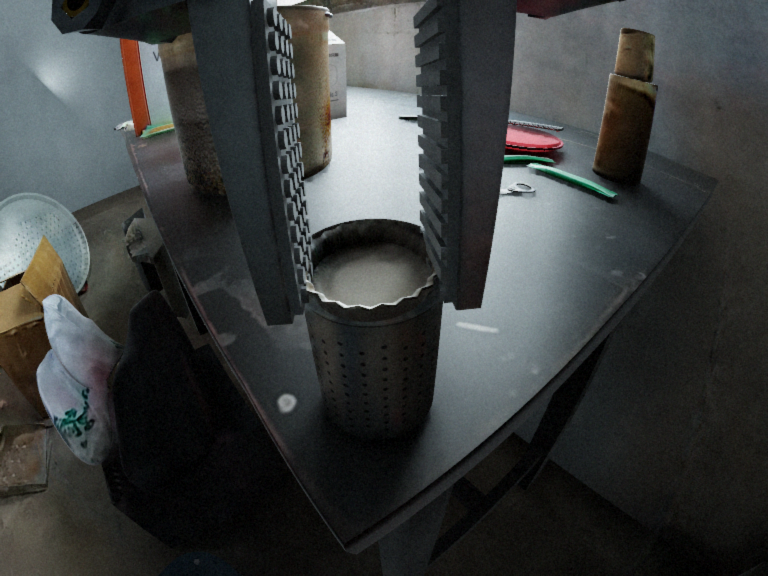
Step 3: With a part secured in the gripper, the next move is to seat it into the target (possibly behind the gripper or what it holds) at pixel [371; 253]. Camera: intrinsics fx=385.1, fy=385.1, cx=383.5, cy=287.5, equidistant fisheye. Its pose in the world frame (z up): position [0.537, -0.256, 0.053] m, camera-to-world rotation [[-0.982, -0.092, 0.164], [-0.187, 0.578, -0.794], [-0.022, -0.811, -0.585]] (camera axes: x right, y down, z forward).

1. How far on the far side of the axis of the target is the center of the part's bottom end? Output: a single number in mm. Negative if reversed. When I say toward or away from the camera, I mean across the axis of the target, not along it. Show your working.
Lower end at (370, 280), target at (371, 253)
Gap along the axis ≈ 1.3 mm
Pushed straight in, it lands at (370, 285)
Its miss has a component of 32.0 px to the near side
Scale that way ≈ 2.44 px/mm
Offset = 32.0 / 2.44 = 13.1 mm
So: -13.1

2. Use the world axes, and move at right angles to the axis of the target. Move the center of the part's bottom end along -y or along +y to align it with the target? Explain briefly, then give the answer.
Move right ≈ 0.4 mm, along [-0.97, -0.24, 0.00]
Move to the far side ≈ 13.1 mm, along [0.24, -0.97, 0.00]
y: 0.4 × -0.24 + 13.1 × -0.97 = -12.8 mm
So: -y

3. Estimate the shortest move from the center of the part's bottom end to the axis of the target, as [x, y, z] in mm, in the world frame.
[2.8, -12.8, 0.0]

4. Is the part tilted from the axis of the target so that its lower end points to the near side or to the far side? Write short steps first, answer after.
If it were straight, the part would be seen about 55° from end-on
It's seen about 50° from end-on
Its top leans 55 - 50 = 5° to the near side, so its lower end points to the far side
So: far side

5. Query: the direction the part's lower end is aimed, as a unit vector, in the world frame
[0.01, -0.09, -1.00]

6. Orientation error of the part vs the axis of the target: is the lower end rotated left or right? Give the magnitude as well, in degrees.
1° right
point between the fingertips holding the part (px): (370, 273)
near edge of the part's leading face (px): (372, 325)
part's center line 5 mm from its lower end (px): (369, 261)
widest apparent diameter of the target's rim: 155 px
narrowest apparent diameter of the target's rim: 80 px
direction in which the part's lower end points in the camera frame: [0.03, 0.75, 0.66]
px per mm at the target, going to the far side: 2.1
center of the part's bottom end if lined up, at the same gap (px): (370, 248)
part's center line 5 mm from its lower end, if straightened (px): (369, 260)
